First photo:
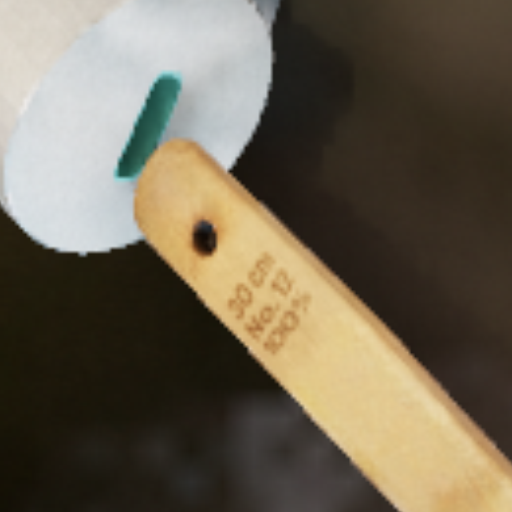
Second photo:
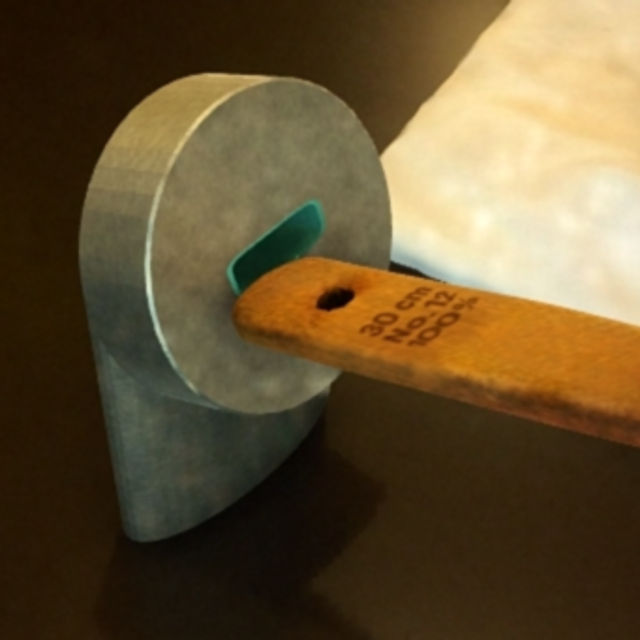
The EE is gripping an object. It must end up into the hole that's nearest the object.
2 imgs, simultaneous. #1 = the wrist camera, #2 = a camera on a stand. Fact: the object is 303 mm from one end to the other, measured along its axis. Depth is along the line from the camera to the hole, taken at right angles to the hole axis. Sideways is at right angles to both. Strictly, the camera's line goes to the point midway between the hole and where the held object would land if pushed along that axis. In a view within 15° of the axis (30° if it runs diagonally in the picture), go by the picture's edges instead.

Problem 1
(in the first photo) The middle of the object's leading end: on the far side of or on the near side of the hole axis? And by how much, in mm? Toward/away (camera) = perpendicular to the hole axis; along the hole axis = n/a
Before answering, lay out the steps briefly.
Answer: The first photo: leading end at [153, 171], hole at [149, 128]
The second photo: leading end at [262, 295], hole at [278, 250]
Let g be the gap along the axis, d the offset away from the first photo's camera, and s the offset to the right in the first photo
s ≈ -5.3 mm
In the first photo it looks 6.4 mm out along the axis: 0.79 g + 0.61 d + 0.01 s = 6.4
In the second photo it looks 8.5 mm across the axis (down is positive): 0.99 d - 0.11 s = 8.5
Solving: g = 2.0 mm, d = 8.0 mm
So: 8.0 mm to the far side
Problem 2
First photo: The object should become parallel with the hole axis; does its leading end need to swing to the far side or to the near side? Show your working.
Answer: If it were straight, the object would be seen about 54° from end-on
It's seen about 56° from end-on
Its rear end leans 56 - 54 = 2° to the far side, so its leading end points to the near side
So: far side
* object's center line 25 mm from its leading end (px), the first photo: [231, 252]
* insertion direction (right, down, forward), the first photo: [-0.63, -0.66, 0.40]
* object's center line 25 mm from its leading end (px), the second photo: [361, 318]
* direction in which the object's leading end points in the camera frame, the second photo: [-0.66, -0.21, 0.72]
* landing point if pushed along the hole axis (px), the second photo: [254, 294]
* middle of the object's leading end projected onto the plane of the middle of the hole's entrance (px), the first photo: [147, 165]
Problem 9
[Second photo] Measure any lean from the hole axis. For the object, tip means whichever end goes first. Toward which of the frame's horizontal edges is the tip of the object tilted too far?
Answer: Toward the top edge
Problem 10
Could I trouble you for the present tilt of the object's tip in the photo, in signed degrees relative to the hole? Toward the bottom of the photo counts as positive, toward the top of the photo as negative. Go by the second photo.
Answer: -2°
